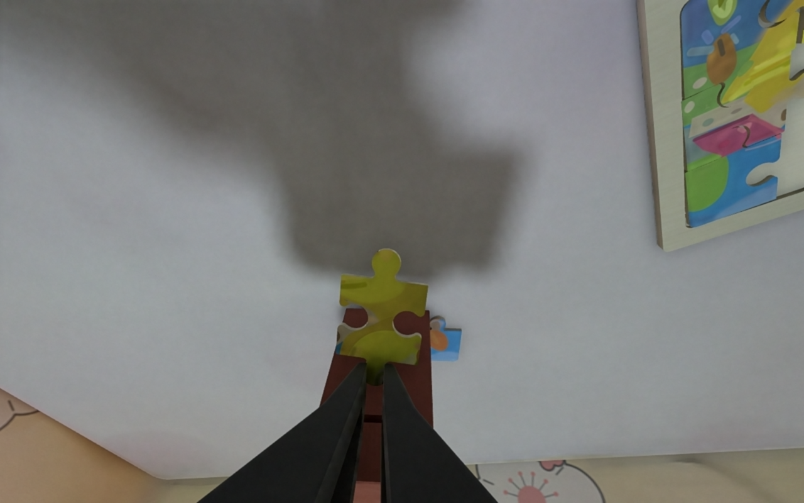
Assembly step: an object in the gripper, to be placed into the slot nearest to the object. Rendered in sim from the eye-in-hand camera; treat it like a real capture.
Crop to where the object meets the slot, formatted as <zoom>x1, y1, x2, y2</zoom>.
<zoom>250, 170, 560, 480</zoom>
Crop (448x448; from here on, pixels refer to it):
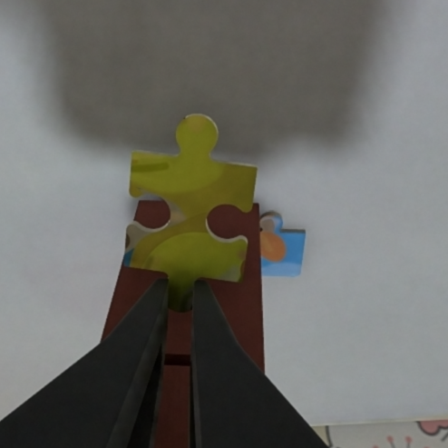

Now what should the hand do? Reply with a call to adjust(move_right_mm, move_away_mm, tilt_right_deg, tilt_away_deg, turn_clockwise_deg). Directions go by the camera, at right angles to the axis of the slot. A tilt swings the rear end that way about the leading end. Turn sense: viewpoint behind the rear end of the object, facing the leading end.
adjust(-0.2, 1.8, -11, -22, -3)

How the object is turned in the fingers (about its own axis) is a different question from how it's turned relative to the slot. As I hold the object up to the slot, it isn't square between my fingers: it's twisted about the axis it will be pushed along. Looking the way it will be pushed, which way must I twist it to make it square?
Counterclockwise

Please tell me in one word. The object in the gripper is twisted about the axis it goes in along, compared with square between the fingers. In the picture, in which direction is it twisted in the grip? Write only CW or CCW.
CW
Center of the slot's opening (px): [184, 360]
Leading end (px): [179, 310]
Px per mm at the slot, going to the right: 3.5

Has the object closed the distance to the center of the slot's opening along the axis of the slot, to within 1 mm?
No
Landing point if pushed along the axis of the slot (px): [185, 366]
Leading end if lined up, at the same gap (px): [177, 303]
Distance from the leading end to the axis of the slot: 1.8 mm
